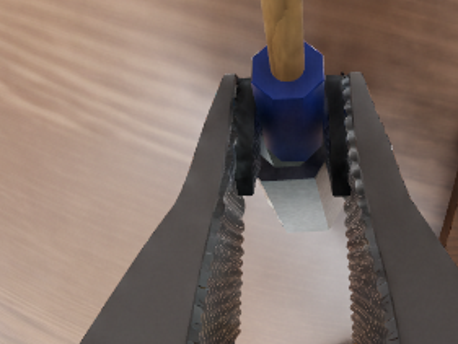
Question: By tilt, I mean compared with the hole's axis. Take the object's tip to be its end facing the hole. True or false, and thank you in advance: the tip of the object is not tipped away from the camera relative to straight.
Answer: False
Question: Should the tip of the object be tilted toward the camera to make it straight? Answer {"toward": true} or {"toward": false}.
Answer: {"toward": true}
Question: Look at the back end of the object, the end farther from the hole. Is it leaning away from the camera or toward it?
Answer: Toward it
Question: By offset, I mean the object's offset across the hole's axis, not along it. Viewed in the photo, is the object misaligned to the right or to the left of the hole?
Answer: Right
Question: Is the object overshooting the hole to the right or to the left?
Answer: right
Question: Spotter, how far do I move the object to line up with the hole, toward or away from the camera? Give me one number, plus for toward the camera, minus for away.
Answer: -1 mm
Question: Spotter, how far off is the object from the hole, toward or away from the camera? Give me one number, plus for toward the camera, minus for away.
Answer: +1 mm
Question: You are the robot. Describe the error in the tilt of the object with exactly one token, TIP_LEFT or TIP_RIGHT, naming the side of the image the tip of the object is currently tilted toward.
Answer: TIP_LEFT
